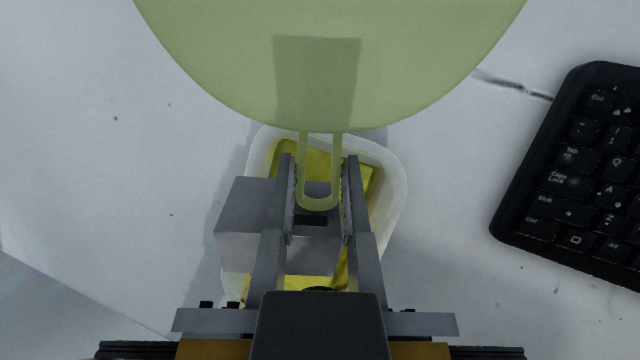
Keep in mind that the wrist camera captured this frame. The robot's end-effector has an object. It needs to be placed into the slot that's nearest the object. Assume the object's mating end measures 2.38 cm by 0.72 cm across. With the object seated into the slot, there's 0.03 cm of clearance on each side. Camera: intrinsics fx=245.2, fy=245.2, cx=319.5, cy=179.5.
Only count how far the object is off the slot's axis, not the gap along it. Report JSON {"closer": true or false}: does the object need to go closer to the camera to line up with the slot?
{"closer": true}
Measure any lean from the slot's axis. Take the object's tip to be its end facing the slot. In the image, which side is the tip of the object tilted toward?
Right
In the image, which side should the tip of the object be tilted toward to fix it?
Left
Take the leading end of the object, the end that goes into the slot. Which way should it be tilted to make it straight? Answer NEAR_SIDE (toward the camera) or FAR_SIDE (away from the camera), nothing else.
NEAR_SIDE
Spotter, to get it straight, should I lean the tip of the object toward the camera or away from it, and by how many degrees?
Toward the camera, 5.9°
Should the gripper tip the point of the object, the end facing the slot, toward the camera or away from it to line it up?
Toward the camera
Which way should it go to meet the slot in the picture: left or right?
Left
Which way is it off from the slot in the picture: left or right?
Right
